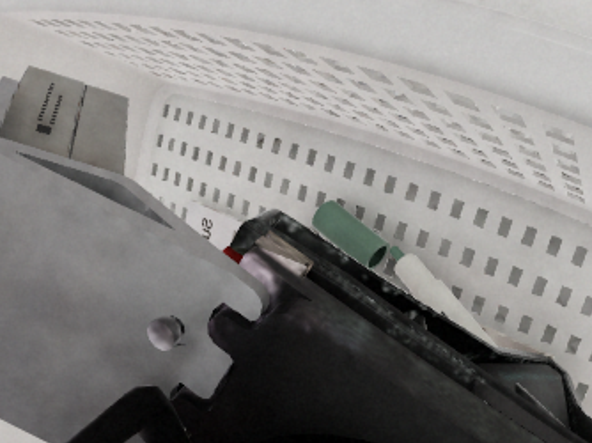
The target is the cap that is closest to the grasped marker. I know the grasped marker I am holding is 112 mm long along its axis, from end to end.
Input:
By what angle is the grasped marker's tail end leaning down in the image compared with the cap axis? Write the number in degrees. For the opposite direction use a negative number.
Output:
11
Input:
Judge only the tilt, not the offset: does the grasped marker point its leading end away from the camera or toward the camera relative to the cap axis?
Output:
away
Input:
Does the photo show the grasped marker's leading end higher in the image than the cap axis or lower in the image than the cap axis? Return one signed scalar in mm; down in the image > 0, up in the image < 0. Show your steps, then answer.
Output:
Leading end at (392, 247), cap at (377, 256)
Gap along the axis ≈ 3.2 mm
Pushed straight in, it lands at (386, 242)
Its miss has a component of 16.3 px up in the image
Scale that way ≈ 2.64 px/mm
Offset = 16.3 / 2.64 = 6.2 mm
Answer: -6.2
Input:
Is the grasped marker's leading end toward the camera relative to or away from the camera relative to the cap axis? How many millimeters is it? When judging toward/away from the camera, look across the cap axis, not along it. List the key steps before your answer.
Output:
Leading end at (392, 247), cap at (377, 256)
Gap along the axis ≈ 3.2 mm
Pushed straight in, it lands at (386, 242)
Its miss has a component of 2.0 px toward the camera
Scale that way ≈ 0.91 px/mm
Offset = 2.0 / 0.91 = 2.2 mm
Answer: toward, 2.2 mm
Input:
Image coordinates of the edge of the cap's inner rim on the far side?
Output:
(381, 259)
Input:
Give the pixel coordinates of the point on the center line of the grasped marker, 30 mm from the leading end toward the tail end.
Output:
(439, 304)
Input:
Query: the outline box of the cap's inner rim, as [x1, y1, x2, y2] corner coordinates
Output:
[368, 246, 386, 267]
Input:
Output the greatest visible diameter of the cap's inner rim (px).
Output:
27 px
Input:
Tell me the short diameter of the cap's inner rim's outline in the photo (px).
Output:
9 px
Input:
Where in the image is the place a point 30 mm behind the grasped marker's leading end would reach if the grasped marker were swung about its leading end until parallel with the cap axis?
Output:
(454, 296)
